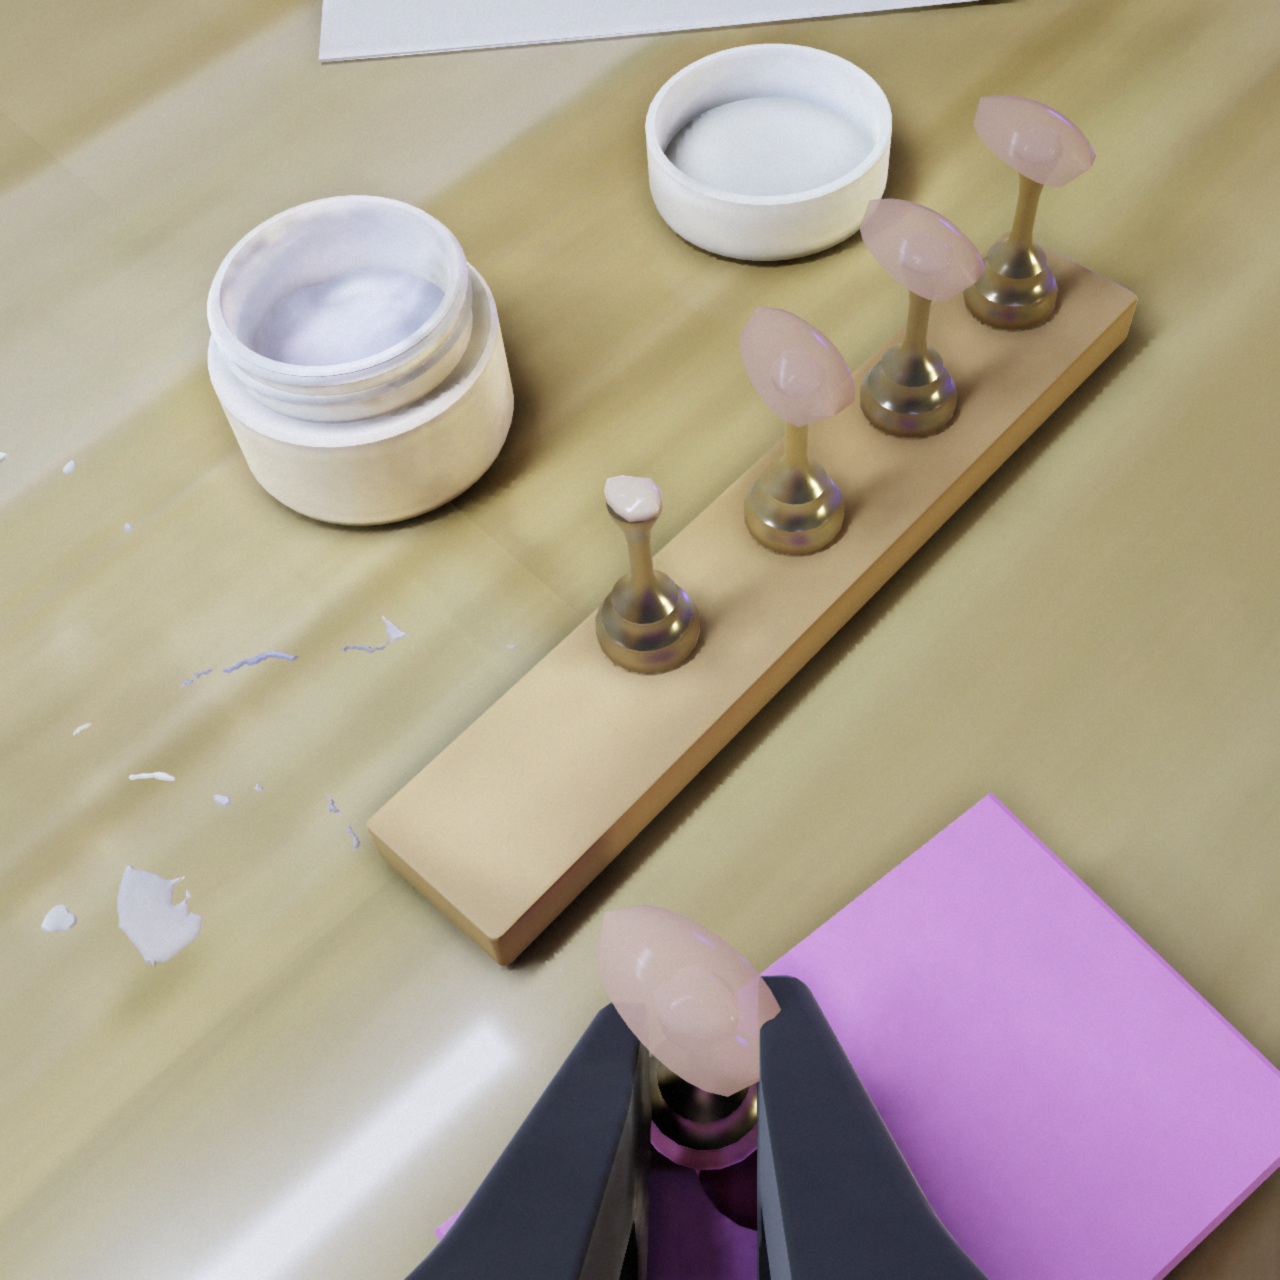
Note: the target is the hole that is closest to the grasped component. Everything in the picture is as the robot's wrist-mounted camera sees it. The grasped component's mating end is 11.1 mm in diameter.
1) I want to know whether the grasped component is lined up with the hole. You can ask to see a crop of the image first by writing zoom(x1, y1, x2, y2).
zoom(430, 780, 930, 1280)
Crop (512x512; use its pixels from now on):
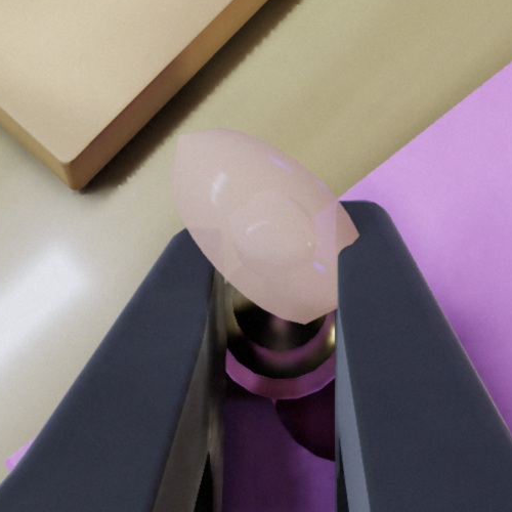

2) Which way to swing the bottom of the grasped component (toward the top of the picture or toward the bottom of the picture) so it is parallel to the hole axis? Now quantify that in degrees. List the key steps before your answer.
Bottom at (282, 325)
20 mm back along its center line: (274, 245)
If it were straight, that would be at (274, 240)
The difference has a component of 5.8 px toward the bottom of the picture
At about 14.86 px/mm, that's 5.8 / 14.86 = 0.4 mm
Its rear end leans asin(0.4 / 20) = 1° that way, so its bottom points toward the top of the picture
Answer: 1° down

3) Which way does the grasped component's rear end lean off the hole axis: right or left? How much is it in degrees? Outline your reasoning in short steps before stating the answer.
Bottom at (282, 325)
20 mm back along its center line: (274, 245)
If it were straight, that would be at (274, 240)
The difference has a component of 0.2 px right
At about 15.18 px/mm, that's 0.2 / 15.18 = 0.0 mm
Its rear end leans asin(0.0 / 20) = 0° that way
Answer: 0°

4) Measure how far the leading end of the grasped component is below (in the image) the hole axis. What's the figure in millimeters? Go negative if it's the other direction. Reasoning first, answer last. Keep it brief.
Bottom at (282, 325), hole at (348, 380)
Gap along the axis ≈ 0.3 mm
Pushed straight in, it lands at (282, 326)
Its miss has a component of 55.9 px toward the top of the picture
Scale that way ≈ 13.34 px/mm
Offset = 55.9 / 13.34 = 4.2 mm
Answer: -4.2

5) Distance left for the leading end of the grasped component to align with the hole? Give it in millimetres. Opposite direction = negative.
-4.9
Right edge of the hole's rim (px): (427, 379)
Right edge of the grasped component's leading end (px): (355, 323)
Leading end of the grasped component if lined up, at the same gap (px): (348, 379)
